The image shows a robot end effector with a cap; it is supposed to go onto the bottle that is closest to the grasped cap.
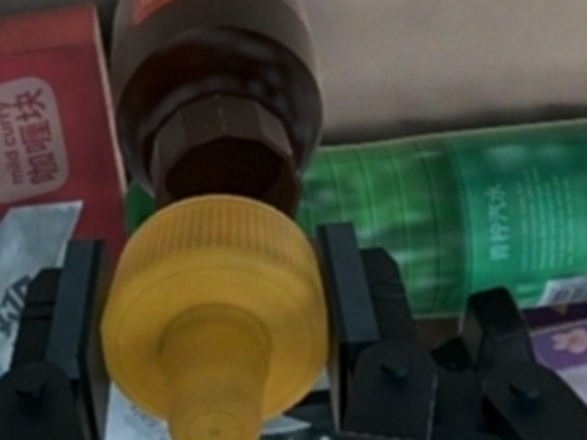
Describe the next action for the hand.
Swing the cap's back end 4° to the right, pivoting on its leading end. Shift the cap 6 mm to the right and 12 mm further from the camera. Then guide it straight on.
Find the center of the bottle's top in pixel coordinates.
(229, 196)
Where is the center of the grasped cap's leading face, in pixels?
(217, 277)
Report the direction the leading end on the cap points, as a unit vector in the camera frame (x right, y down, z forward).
[-0.02, -0.53, 0.85]
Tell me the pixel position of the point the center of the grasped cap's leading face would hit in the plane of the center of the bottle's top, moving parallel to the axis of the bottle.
(196, 155)
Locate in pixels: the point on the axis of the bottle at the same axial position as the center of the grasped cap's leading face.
(255, 322)
